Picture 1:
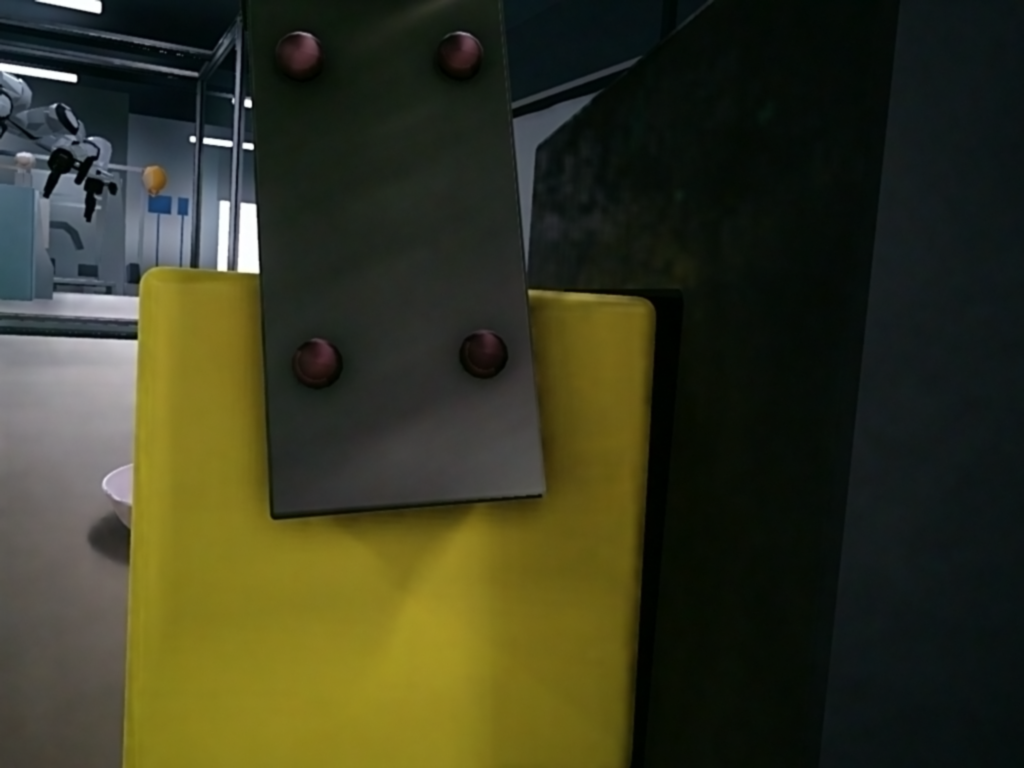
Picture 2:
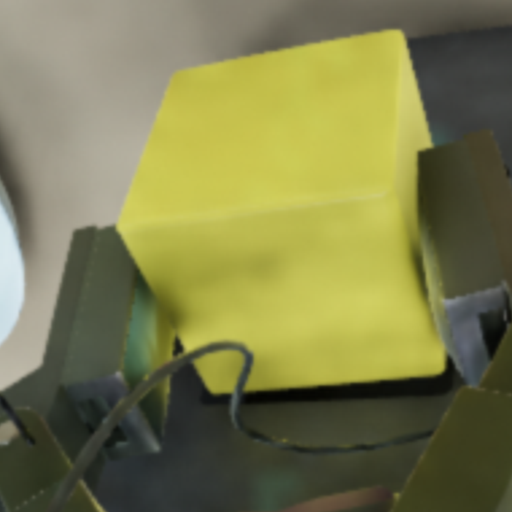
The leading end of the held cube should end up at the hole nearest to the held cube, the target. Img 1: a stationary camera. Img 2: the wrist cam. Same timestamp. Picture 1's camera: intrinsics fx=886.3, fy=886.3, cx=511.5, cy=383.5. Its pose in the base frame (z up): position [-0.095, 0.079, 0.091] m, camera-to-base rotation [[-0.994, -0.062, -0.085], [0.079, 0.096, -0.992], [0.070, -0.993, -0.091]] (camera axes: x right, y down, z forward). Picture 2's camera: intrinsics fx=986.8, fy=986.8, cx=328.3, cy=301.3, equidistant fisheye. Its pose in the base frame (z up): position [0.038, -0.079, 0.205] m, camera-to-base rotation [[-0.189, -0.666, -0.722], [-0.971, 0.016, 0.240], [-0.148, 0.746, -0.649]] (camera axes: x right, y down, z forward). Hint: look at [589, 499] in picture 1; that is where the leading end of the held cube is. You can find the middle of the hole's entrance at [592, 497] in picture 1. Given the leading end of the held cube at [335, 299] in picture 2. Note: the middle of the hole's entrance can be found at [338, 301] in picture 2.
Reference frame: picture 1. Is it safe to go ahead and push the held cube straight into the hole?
Not yet. Twist the held cube 3.3 deg clockwise, as seen from its rear end. Then push it straight in.
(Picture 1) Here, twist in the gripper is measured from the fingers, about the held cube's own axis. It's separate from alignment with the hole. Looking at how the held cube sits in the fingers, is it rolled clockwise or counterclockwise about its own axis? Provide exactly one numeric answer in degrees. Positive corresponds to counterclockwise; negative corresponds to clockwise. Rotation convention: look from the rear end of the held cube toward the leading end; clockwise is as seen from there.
-9.6
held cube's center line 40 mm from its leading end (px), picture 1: [264, 490]
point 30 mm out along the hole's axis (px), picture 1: [353, 489]
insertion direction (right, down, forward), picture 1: [0.98, 0.05, 0.17]
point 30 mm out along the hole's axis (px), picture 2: [297, 199]
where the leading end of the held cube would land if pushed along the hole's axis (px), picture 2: [336, 300]
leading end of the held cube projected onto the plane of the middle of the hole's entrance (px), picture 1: [593, 499]
